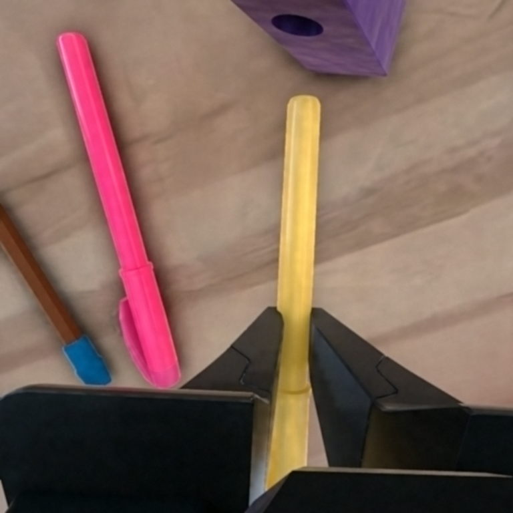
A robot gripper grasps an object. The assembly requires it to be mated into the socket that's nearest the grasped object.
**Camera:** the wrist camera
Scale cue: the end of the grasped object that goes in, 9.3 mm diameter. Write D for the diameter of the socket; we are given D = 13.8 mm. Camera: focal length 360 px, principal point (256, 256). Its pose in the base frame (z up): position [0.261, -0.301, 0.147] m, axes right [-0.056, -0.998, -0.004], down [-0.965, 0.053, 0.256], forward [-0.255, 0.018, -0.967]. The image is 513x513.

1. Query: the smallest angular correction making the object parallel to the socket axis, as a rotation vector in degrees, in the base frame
[-2, -9, -8]
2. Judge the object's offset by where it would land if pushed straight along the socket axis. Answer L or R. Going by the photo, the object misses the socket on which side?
R
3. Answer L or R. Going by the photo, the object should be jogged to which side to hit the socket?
L
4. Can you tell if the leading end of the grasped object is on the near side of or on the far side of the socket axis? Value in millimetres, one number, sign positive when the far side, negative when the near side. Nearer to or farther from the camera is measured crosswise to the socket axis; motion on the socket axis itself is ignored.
3.5
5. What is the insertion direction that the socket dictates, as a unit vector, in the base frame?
[0.97, -0.24, 0.00]
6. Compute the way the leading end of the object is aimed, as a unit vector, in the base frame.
[0.98, -0.09, -0.17]
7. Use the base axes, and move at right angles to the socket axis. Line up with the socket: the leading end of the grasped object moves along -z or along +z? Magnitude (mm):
+z, 3.2 mm
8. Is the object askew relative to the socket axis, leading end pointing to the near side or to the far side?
far side
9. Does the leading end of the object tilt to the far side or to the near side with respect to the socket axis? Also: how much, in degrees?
far side, 9°
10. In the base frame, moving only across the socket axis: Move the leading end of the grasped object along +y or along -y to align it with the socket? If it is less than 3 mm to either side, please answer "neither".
+y
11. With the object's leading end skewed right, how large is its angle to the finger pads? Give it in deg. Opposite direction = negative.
0
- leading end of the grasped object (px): (304, 100)
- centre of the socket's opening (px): (297, 26)
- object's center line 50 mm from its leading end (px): (295, 277)
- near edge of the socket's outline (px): (298, 15)
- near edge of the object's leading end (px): (305, 94)
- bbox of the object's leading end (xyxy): [287, 94, 320, 105]
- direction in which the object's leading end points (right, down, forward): [0.04, -1.00, -0.09]
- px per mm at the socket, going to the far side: 1.5
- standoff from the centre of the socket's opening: 16.5 mm
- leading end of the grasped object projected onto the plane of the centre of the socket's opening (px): (317, 34)
